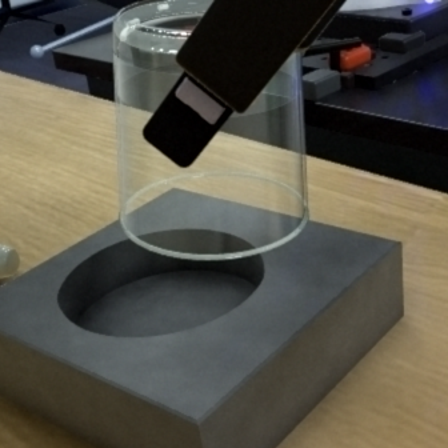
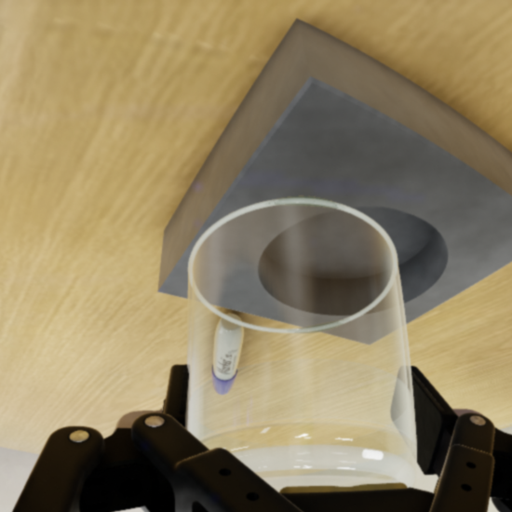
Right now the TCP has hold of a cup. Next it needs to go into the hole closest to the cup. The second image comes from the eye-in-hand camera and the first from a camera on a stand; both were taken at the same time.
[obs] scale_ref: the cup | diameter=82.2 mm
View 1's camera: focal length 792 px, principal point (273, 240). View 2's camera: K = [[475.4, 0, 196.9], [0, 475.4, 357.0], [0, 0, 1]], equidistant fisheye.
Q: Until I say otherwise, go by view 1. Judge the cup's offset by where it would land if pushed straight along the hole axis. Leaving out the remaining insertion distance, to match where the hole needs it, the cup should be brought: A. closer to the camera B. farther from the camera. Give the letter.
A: A
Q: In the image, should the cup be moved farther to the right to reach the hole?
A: No
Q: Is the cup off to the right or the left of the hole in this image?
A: The right
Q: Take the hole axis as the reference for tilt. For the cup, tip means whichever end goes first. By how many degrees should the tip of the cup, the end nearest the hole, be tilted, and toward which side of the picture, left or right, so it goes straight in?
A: 6° to the right
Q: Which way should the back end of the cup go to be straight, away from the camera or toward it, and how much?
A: Away from the camera, 2 degrees.
